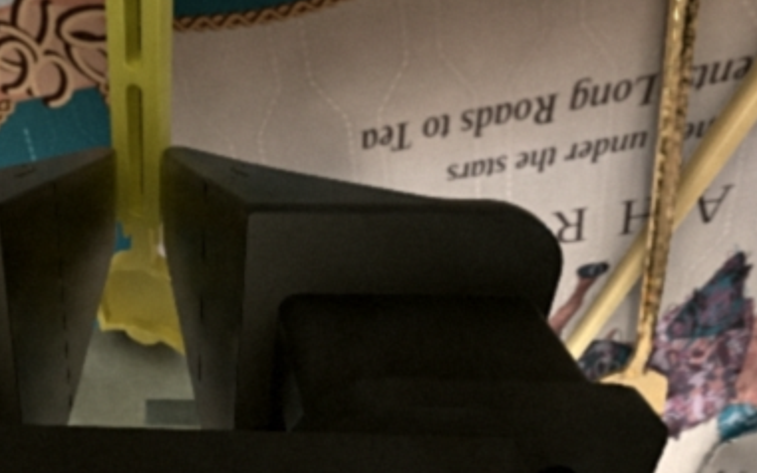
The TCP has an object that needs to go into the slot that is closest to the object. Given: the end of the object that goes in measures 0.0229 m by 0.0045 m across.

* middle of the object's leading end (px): (145, 336)
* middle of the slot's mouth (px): (204, 412)
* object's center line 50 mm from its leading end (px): (143, 152)
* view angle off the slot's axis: 38°
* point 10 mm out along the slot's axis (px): (202, 381)
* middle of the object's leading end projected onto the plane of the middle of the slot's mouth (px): (148, 361)
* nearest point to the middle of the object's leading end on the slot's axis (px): (202, 387)

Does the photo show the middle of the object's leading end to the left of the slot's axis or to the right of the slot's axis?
left

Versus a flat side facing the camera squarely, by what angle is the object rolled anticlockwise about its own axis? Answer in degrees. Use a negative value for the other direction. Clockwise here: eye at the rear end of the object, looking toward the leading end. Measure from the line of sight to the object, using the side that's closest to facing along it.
-22

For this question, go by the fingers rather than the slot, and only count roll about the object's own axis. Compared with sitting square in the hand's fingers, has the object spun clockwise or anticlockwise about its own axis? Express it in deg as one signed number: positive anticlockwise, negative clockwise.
-20

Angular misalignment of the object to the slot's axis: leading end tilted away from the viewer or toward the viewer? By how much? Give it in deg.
away, 1°

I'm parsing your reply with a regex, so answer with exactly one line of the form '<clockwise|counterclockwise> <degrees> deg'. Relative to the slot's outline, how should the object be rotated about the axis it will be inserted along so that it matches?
counterclockwise 18 deg

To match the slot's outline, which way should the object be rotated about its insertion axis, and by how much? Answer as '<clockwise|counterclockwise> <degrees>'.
counterclockwise 18

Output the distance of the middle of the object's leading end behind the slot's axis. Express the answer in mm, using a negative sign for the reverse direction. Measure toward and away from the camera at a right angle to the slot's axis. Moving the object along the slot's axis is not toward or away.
+15

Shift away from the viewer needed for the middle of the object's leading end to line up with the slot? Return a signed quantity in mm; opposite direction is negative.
-15
